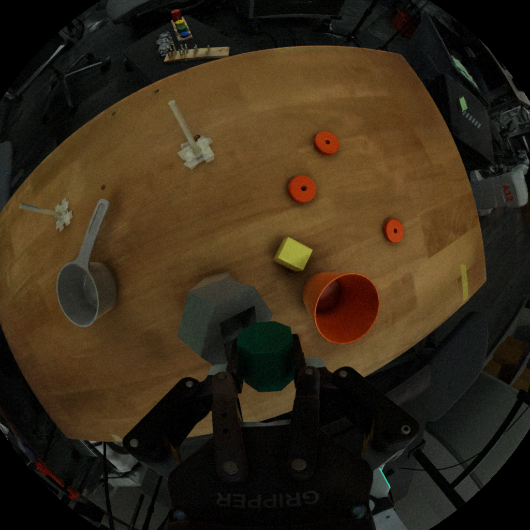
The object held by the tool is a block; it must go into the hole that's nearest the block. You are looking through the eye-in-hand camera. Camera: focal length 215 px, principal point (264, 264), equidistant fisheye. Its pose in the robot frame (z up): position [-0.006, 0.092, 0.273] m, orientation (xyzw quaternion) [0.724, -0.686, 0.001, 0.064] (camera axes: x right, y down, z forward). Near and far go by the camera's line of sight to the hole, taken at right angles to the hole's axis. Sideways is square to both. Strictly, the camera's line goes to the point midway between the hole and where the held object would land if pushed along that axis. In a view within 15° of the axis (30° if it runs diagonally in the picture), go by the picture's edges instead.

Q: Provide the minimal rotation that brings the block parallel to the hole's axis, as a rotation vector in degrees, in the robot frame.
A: [2, 0, 0]

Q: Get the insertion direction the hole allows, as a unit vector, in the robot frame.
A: [0.03, 0.67, -0.74]

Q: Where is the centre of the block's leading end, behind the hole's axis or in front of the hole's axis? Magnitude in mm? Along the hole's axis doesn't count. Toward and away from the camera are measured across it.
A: In front, 8 mm

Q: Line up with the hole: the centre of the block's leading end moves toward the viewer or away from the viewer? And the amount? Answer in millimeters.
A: Away, 8 mm

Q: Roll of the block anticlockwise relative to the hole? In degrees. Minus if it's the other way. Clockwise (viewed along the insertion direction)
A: +1

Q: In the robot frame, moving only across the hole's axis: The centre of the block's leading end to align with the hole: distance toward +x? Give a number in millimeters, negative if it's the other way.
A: 0

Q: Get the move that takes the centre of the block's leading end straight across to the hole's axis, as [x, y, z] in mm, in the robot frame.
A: [0.3, -7.7, -7.0]

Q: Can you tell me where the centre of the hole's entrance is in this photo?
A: (241, 333)

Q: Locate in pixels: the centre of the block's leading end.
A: (249, 346)

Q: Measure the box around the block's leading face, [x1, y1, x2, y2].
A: [237, 321, 260, 370]

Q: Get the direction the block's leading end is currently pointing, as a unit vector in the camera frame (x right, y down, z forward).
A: [-0.71, -0.12, 0.69]

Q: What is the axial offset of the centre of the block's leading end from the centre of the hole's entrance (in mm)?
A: 22 mm

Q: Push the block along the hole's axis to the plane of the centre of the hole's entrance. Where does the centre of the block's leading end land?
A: (231, 336)

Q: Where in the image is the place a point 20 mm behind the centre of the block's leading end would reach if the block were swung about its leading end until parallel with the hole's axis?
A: (269, 356)

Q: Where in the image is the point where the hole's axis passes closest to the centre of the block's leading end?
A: (259, 342)
